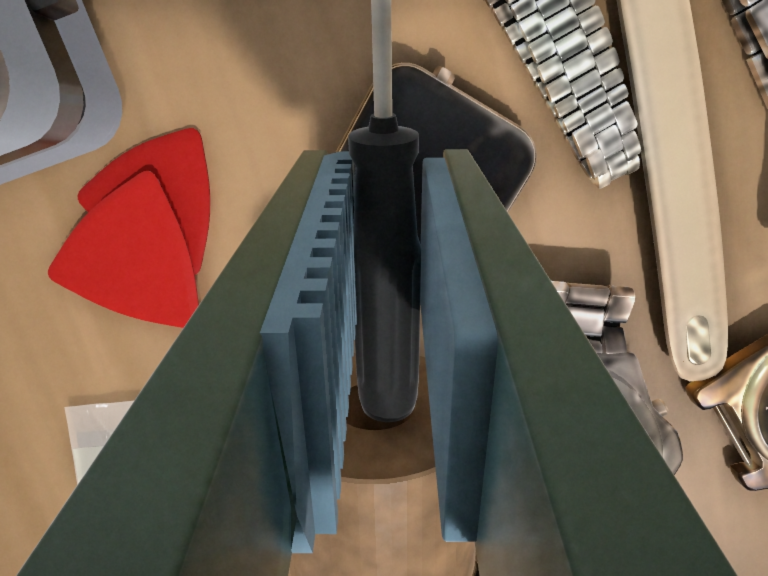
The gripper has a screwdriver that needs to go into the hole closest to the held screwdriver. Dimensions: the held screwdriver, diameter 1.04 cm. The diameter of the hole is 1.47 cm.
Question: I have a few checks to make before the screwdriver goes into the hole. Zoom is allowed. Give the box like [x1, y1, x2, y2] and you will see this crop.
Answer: [230, 150, 640, 560]
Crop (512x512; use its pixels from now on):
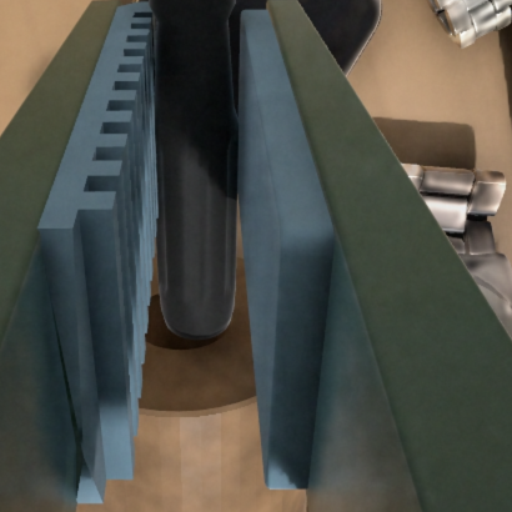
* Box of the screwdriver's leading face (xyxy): [164, 298, 231, 346]

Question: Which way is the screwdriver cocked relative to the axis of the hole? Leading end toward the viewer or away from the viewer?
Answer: Away
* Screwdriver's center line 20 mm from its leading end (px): [195, 201]
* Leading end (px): [197, 321]
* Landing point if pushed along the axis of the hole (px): [198, 336]
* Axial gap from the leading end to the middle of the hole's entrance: 2.5 mm
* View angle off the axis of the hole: 54°
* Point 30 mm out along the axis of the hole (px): [176, 124]
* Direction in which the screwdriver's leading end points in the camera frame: [0.02, 0.85, 0.52]
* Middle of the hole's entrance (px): [182, 317]
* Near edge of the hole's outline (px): [182, 349]

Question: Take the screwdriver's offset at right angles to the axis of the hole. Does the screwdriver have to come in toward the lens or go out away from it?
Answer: out

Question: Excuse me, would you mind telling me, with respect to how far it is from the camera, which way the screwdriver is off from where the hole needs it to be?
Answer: Too near the camera

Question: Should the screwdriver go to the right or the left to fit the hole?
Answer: It should go to the left.

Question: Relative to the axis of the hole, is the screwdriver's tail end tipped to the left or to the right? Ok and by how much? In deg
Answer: 0°
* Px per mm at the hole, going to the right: 6.8
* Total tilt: 7°
